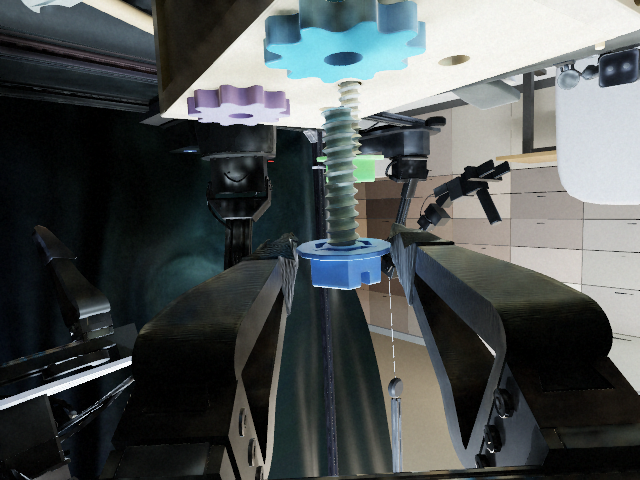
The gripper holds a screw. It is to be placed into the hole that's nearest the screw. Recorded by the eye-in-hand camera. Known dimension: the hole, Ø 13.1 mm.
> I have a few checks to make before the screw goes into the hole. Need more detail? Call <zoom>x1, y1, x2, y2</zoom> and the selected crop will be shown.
<zoom>220, 0, 480, 260</zoom>
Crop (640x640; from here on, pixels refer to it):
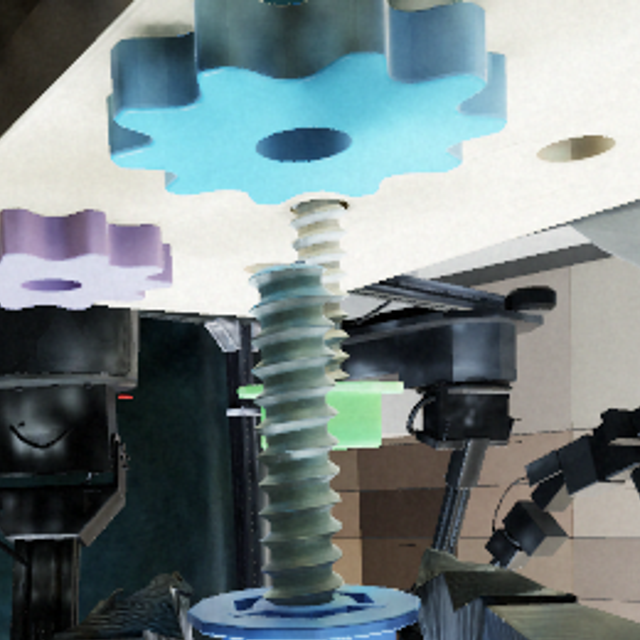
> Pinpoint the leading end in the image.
x=286, y=269
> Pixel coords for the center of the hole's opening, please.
x=303, y=146
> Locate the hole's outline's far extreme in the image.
x=303, y=162
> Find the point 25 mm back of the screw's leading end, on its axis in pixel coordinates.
x=293, y=452
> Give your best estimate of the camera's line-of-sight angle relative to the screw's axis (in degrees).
81.0
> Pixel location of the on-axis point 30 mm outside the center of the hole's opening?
x=312, y=368
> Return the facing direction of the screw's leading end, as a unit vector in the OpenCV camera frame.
[-0.05, -0.98, -0.17]
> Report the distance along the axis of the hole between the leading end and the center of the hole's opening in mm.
16.7 mm
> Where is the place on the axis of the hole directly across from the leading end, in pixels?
x=308, y=271
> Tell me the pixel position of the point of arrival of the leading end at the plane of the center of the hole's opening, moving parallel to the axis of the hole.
x=280, y=142
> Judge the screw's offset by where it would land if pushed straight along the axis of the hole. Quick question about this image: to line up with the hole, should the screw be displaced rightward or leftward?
It should be displaced rightward.
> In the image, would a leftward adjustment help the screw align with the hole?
No
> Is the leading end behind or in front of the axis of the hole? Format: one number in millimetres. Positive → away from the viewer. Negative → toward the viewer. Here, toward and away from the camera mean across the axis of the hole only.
-2.1
